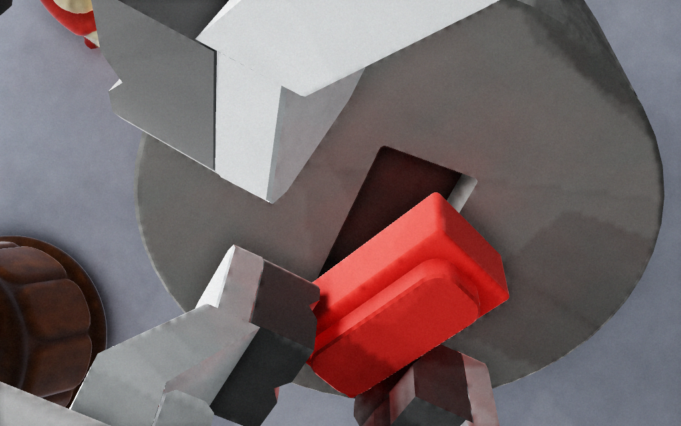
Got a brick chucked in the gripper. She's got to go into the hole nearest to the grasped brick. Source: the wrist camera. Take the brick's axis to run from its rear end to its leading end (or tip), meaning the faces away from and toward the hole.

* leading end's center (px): [391, 279]
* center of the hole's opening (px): [391, 235]
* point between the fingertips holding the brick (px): [339, 328]
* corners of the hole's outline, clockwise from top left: [381, 144], [479, 179], [399, 313], [313, 285]
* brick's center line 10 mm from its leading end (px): [392, 320]
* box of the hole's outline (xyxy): [313, 144, 479, 313]
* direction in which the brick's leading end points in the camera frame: [0.05, -0.53, 0.84]
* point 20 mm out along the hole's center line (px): [388, 320]
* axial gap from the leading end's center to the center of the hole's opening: 10.4 mm
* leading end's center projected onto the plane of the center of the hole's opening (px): [392, 238]
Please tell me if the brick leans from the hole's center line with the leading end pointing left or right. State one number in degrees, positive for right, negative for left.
-1
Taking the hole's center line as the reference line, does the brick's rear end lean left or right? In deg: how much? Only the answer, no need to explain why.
right, 1 degree
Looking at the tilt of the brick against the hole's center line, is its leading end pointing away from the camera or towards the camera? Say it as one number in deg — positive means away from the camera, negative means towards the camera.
5
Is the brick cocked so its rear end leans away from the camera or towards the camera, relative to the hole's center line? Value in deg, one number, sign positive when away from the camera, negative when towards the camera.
-5
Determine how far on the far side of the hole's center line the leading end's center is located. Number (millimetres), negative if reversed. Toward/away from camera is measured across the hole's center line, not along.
0.6
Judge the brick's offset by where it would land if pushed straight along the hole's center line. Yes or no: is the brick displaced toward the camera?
No
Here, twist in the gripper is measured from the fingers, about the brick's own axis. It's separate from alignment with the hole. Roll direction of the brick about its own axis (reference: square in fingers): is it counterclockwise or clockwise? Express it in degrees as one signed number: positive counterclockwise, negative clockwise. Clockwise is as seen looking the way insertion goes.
-17
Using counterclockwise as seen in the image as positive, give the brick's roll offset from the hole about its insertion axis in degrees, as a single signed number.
-26
